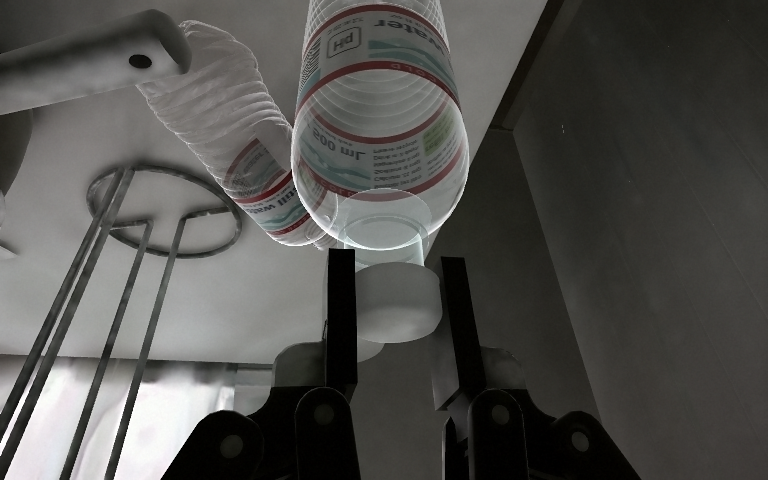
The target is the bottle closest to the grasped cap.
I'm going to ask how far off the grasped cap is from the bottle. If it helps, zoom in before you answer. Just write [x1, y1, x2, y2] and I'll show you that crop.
[300, 190, 480, 370]
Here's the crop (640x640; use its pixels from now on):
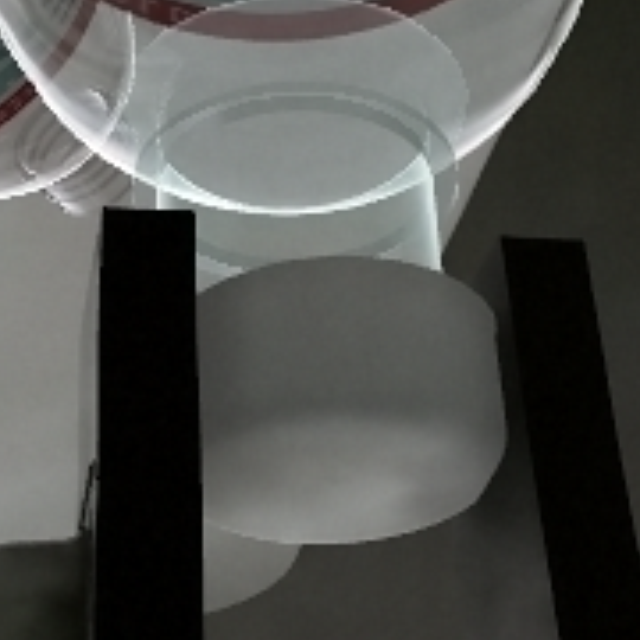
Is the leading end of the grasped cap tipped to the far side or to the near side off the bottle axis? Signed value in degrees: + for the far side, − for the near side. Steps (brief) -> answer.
If it were straight, the grasped cap would be seen about 60° from end-on
It's seen about 60° from end-on
Its tail end leans 60 - 60 = 0°
Answer: 0
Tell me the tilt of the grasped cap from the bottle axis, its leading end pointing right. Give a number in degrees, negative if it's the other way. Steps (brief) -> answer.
Leading end at (328, 350)
10 mm back along its center line: (336, 462)
If it were straight, that would be at (335, 462)
The difference has a component of 1.3 px right
At about 12.89 px/mm, that's 1.3 / 12.89 = 0.1 mm
Its tail end leans asin(0.1 / 10) = 1° that way, so its leading end points left
Answer: -1
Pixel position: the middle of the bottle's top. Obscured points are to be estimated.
(295, 197)
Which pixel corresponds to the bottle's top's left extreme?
(130, 206)
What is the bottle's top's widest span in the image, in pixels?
329
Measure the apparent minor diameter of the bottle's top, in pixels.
191
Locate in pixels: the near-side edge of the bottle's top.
(289, 93)
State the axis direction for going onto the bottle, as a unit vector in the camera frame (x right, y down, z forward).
[-0.04, -0.80, 0.59]
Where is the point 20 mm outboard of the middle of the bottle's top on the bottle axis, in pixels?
(304, 402)
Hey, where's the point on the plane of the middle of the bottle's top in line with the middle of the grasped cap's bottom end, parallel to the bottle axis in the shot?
(320, 199)
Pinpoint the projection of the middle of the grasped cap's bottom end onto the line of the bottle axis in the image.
(302, 349)
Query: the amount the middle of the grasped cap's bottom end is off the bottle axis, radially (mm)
2.2
